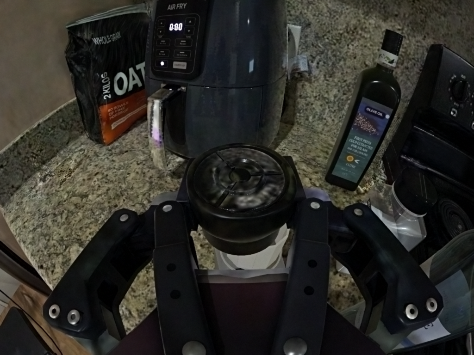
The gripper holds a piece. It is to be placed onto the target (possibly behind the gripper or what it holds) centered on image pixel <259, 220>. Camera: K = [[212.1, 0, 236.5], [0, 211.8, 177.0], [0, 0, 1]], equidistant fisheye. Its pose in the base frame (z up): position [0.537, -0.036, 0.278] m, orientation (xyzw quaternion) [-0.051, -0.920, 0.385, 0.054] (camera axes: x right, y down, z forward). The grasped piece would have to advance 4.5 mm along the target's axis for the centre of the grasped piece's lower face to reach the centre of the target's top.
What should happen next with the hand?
Tilt the piece's rear end 4 deg right, pivoting on its lower end. Move the piece 10.9 mm right and 6.3 mm away from the camera. Then push it straight on.

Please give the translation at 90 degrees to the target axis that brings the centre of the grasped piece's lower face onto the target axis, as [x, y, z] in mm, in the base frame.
[-12.4, -2.3, 0.0]

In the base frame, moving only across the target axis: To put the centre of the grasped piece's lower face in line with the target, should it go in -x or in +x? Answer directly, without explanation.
-x

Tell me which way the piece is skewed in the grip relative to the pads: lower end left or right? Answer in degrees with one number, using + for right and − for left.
0

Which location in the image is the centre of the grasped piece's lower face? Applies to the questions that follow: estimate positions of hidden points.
[240, 221]

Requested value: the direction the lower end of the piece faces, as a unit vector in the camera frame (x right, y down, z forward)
[0.02, 0.71, 0.70]

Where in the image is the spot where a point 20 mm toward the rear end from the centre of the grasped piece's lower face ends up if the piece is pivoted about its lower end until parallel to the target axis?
[243, 199]

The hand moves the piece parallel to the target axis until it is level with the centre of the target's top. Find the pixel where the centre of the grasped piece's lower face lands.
[240, 225]
